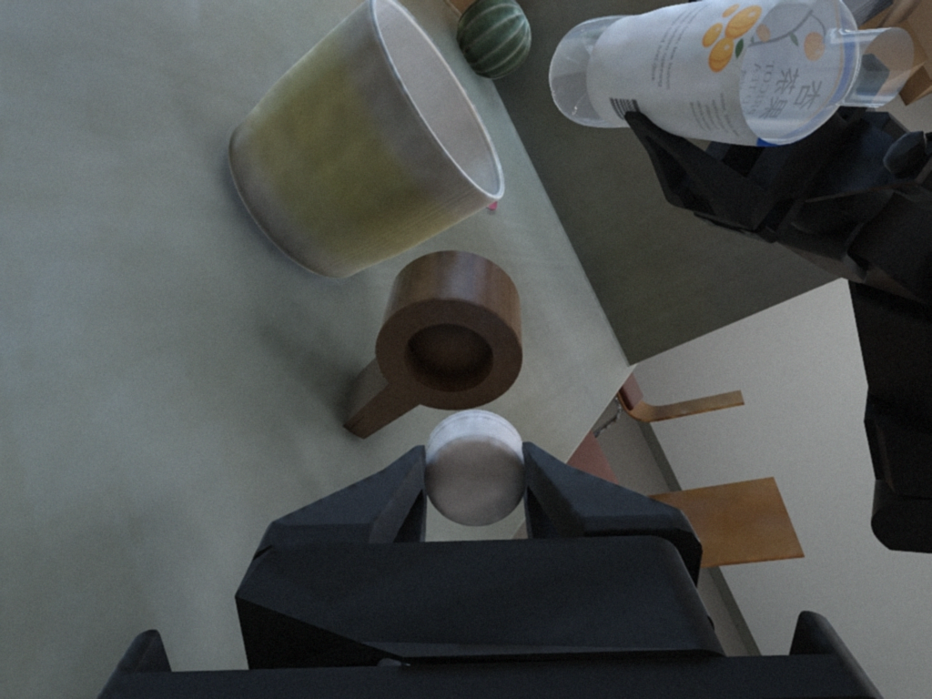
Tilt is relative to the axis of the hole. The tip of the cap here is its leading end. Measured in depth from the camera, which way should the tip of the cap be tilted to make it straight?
Toward the camera
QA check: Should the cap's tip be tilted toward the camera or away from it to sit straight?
The tip should be tilted 26° toward the camera.
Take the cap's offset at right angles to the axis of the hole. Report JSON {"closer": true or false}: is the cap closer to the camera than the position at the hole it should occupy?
{"closer": false}
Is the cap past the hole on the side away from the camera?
Yes
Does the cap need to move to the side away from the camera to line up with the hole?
No
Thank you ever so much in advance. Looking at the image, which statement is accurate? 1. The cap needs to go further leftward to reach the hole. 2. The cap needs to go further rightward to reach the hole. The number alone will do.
1
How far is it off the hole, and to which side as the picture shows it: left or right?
11.3 mm to the right
